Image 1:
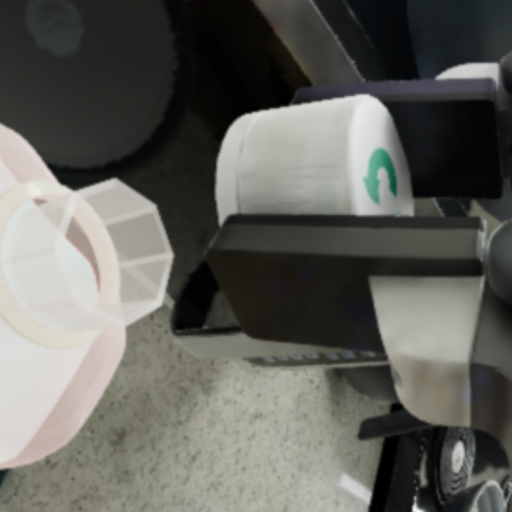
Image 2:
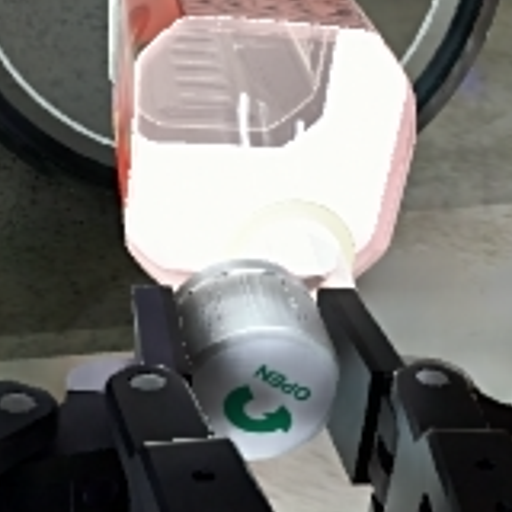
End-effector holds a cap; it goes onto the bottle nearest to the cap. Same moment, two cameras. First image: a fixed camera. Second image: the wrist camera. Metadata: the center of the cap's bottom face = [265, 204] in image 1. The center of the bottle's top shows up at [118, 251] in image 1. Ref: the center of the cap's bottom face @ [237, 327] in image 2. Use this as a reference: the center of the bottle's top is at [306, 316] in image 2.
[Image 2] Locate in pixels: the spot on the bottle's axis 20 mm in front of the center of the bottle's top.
[323, 378]
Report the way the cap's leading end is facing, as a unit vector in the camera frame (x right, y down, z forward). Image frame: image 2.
[0.00, -0.48, 0.88]
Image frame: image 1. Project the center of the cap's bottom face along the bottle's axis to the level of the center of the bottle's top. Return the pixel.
[198, 221]
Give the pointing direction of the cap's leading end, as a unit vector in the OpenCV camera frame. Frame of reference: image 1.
[-0.81, 0.09, 0.57]
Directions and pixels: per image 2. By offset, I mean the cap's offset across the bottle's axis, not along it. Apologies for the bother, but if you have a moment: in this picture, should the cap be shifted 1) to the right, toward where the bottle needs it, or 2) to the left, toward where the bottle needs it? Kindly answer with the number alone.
1
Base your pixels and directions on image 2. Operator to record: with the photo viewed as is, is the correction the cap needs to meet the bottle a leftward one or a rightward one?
Rightward
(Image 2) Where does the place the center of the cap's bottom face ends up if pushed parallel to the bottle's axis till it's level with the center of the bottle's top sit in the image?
[228, 277]
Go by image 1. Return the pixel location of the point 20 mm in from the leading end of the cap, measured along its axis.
[371, 191]
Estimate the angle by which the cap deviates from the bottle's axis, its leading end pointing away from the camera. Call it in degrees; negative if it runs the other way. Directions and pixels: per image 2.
6
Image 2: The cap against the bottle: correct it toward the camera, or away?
away
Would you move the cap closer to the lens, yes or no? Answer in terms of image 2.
No
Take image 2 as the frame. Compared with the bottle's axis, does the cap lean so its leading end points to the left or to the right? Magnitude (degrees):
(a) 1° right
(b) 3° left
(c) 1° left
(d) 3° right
b
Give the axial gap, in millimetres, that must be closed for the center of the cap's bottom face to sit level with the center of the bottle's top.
16.3 mm
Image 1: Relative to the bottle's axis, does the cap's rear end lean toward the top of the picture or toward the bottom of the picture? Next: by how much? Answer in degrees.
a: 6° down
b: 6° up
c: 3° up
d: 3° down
a
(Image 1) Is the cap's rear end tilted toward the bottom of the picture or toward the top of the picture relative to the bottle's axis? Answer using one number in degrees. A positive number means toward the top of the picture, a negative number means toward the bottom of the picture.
-6
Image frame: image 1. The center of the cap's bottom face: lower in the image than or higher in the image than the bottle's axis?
higher
